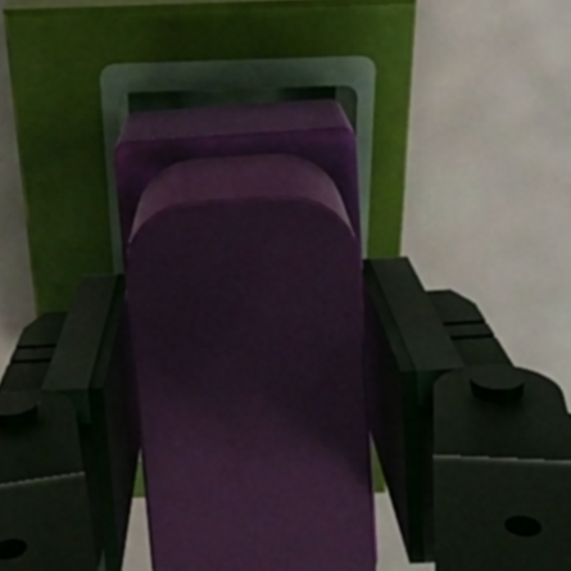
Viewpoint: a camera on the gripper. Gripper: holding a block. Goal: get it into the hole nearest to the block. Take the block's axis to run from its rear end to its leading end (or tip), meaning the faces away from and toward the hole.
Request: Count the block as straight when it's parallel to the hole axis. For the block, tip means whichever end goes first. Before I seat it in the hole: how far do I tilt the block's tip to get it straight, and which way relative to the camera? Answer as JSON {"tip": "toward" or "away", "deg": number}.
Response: {"tip": "toward", "deg": 15}
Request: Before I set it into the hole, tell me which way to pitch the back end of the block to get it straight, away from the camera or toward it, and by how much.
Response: Away from the camera by 15°
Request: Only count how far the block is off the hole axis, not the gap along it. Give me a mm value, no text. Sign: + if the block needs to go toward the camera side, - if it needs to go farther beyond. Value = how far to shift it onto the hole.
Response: -2.1
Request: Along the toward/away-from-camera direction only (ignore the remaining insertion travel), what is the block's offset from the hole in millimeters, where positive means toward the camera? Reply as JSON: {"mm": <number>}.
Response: {"mm": 2.1}
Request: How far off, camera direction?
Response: 2.1 mm too close to the camera.
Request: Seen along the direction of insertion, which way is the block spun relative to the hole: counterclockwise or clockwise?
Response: It's spun counterclockwise.
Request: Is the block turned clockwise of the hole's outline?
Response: No.
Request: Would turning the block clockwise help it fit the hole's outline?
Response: Yes.
